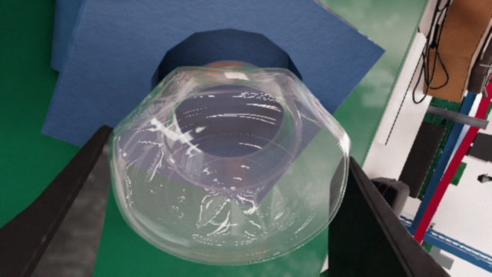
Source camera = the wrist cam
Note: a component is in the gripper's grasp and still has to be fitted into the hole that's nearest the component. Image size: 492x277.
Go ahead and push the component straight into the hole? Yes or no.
No. Swing the component's rear end 3.1 degrees right, pivoting on its leading end. Then slide it straight in.
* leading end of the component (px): (229, 114)
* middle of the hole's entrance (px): (228, 105)
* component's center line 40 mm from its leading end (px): (231, 191)
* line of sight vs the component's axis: 30.3 degrees
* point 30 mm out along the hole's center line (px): (234, 152)
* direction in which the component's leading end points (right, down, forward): [-0.05, -0.57, 0.82]
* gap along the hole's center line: 7 mm
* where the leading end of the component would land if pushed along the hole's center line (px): (228, 105)
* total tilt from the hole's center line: 3.2 degrees
